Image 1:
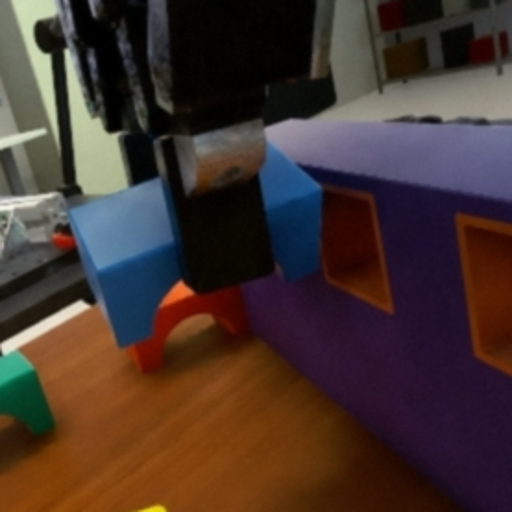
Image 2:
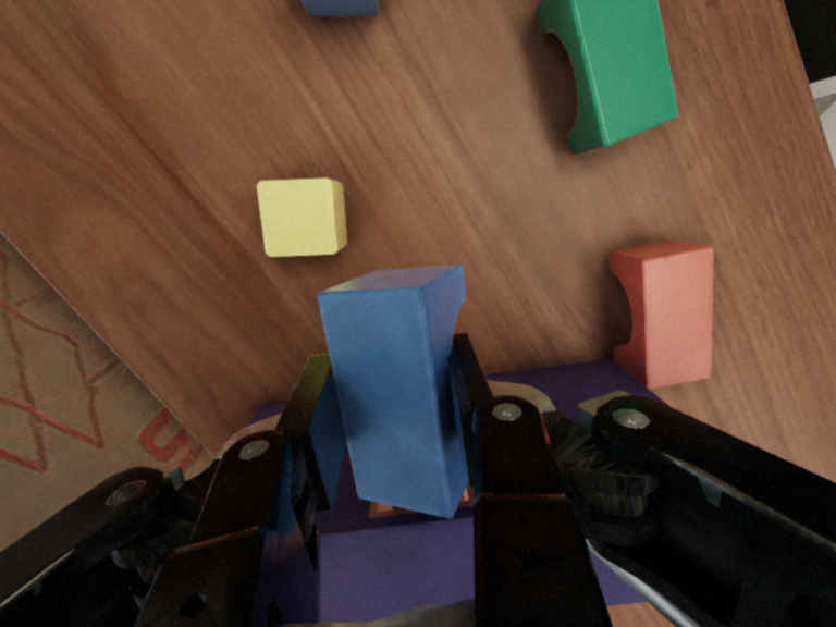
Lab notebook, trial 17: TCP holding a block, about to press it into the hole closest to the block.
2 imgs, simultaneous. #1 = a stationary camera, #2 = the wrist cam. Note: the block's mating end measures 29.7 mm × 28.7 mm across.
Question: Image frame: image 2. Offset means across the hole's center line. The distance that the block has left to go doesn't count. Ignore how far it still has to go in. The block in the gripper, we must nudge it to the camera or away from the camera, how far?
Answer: Away from the camera, 16 mm.
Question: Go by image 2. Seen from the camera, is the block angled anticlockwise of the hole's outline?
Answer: No
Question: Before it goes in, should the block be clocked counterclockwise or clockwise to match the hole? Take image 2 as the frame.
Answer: counterclockwise
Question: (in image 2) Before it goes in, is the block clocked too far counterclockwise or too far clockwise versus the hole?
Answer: clockwise
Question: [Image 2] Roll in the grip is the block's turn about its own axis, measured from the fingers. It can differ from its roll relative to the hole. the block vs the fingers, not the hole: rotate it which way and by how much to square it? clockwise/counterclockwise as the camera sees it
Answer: counterclockwise, 26°
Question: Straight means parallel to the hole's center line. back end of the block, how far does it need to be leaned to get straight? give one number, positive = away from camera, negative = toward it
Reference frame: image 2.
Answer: -2°
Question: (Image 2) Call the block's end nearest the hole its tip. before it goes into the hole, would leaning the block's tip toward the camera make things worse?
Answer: yes
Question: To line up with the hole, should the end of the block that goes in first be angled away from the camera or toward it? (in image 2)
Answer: away
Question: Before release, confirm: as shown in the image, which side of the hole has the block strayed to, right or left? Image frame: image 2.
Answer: Right
